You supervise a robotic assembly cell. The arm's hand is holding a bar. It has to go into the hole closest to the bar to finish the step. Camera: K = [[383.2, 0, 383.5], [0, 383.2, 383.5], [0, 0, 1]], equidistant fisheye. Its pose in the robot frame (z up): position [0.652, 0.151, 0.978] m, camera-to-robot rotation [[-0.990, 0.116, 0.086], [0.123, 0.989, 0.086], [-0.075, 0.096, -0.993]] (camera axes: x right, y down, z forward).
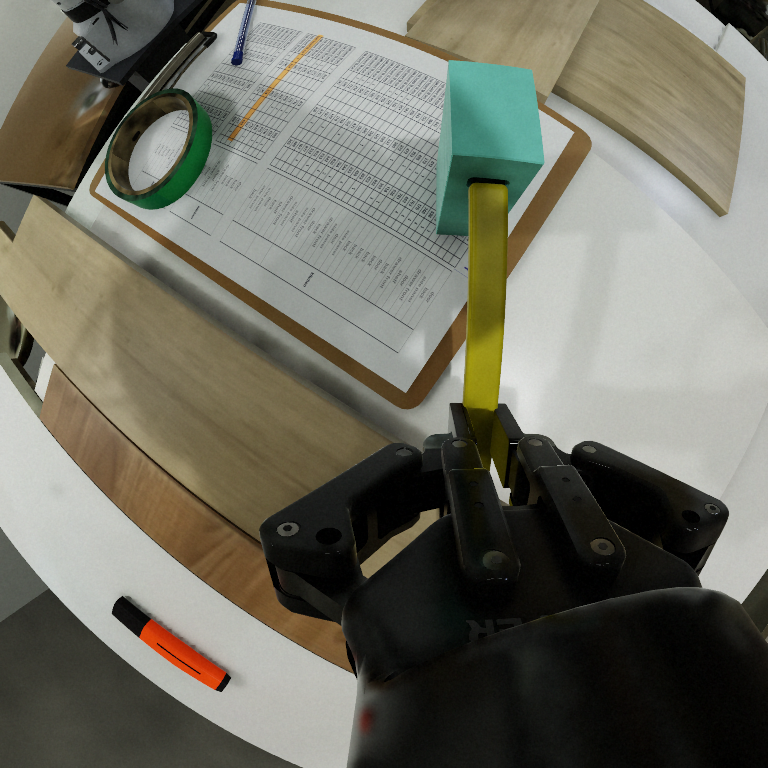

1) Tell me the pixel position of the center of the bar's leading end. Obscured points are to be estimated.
[487, 184]
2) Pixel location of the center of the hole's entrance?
[487, 184]
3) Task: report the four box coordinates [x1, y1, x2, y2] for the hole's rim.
[465, 176, 511, 191]
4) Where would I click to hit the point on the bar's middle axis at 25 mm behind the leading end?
[487, 246]
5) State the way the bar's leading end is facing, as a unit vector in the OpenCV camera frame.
[-0.01, -0.94, -0.34]
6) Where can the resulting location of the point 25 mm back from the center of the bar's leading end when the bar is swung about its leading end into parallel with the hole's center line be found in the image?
[489, 243]
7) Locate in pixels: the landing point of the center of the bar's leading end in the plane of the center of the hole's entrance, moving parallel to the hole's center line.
[487, 181]
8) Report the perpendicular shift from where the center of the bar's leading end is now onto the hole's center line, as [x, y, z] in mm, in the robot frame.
[-0.4, 0.1, -2.1]
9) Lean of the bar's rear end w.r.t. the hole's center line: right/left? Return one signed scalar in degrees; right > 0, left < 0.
-1
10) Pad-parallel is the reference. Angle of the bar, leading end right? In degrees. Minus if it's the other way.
0
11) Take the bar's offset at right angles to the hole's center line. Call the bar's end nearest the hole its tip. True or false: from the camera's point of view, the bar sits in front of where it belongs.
True
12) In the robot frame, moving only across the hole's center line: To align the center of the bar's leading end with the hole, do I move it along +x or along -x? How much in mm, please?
-x, 0.4 mm
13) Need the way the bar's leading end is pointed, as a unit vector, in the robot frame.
[-0.13, -0.96, 0.24]
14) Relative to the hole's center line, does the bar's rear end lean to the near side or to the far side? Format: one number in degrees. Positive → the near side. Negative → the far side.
-14
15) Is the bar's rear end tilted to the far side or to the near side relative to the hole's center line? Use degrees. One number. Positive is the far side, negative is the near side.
14
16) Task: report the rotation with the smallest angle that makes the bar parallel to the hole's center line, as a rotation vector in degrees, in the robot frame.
[14, -2, -2]
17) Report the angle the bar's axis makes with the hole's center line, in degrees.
14 degrees
